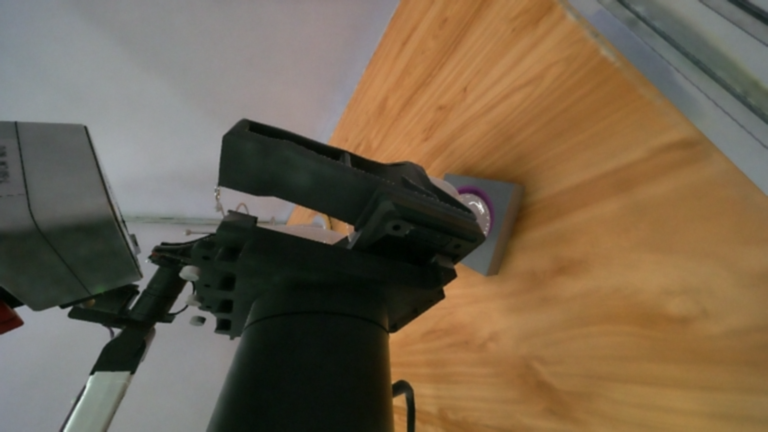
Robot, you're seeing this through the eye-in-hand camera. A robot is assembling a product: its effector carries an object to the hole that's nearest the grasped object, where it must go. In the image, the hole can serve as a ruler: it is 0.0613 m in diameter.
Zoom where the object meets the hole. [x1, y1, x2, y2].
[420, 170, 540, 290]
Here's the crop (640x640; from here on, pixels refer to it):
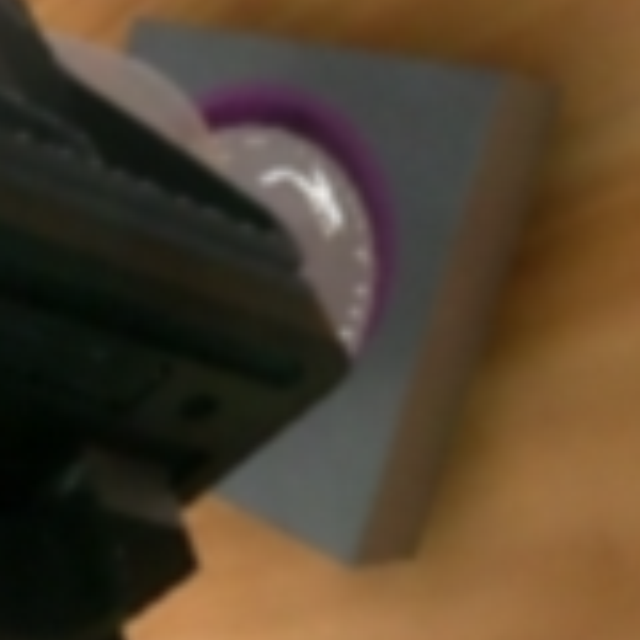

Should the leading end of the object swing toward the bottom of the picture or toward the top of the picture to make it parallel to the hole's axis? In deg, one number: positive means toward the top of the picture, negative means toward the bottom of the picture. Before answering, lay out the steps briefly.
Leading end at [238, 278]
10 mm back along its center line: [203, 273]
If it were straight, that would be at [204, 276]
The difference has a component of 2.9 px toward the top of the picture
At about 5.44 px/mm, that's 2.9 / 5.44 = 0.5 mm
Its rear end leans asin(0.5 / 10) = 3° that way, so its leading end points toward the bottom of the picture
Answer: 3

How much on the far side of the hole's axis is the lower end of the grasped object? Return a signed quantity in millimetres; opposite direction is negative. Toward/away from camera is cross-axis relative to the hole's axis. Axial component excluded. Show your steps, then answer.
Leading end at [238, 278], hole at [235, 248]
Gap along the axis ≈ 15.2 mm
Pushed straight in, it lands at [286, 281]
Its miss has a component of 53.9 px nearer to the camera
Scale that way ≈ 4.38 px/mm
Offset = 53.9 / 4.38 = 12.3 mm
Answer: -12.3

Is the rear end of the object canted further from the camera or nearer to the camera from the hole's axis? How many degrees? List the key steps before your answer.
If it were straight, the object would be seen about 36° from end-on
It's seen about 38° from end-on
Its rear end leans 38 - 36 = 2° further from the camera, so its leading end points nearer to the camera
Answer: 2° further

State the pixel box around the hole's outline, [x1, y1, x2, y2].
[118, 98, 378, 398]

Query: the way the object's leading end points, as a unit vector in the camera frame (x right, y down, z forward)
[0.84, 0.11, 0.54]
